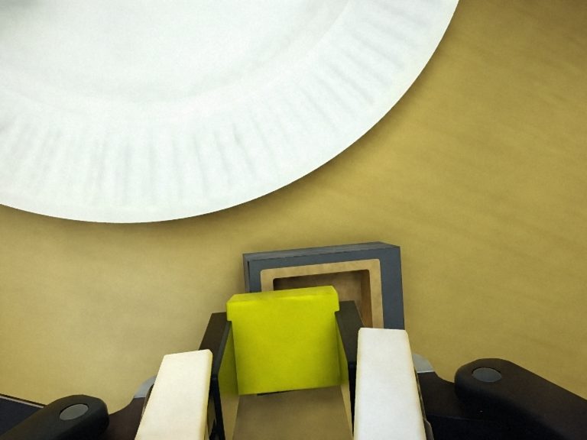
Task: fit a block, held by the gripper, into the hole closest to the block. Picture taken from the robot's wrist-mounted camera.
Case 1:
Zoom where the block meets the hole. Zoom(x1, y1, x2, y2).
zoom(120, 100, 460, 440)
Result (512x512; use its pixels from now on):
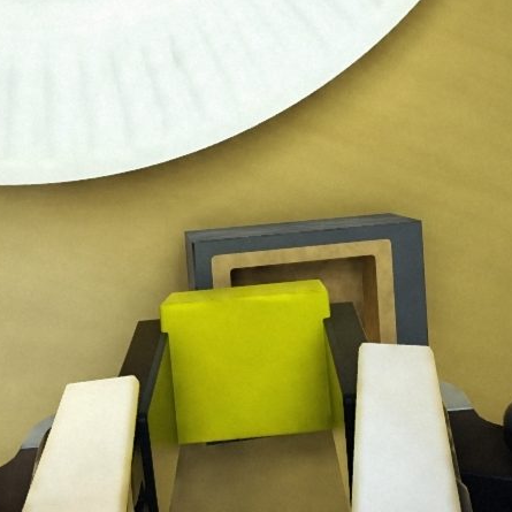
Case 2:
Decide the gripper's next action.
Tilt the block's rear end 10 degrees right and 4 degrees down in the image, pivoting on its leading end. Shift the block 13.1 mm right and 3.9 mm up in the image. Then slide it straight in.
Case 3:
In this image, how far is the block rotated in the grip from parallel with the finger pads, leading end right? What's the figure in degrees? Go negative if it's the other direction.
0
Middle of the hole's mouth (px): (307, 322)
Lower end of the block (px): (251, 348)
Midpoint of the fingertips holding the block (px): (251, 357)
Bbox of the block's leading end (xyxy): [169, 278, 332, 418]
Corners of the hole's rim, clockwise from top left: (229, 268), (375, 254), (382, 374), (238, 393)
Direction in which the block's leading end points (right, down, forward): [0.00, 0.02, 1.00]
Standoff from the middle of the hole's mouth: 4.0 mm
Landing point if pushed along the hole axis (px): (247, 343)
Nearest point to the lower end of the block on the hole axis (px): (312, 327)
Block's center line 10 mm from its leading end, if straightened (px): (259, 362)
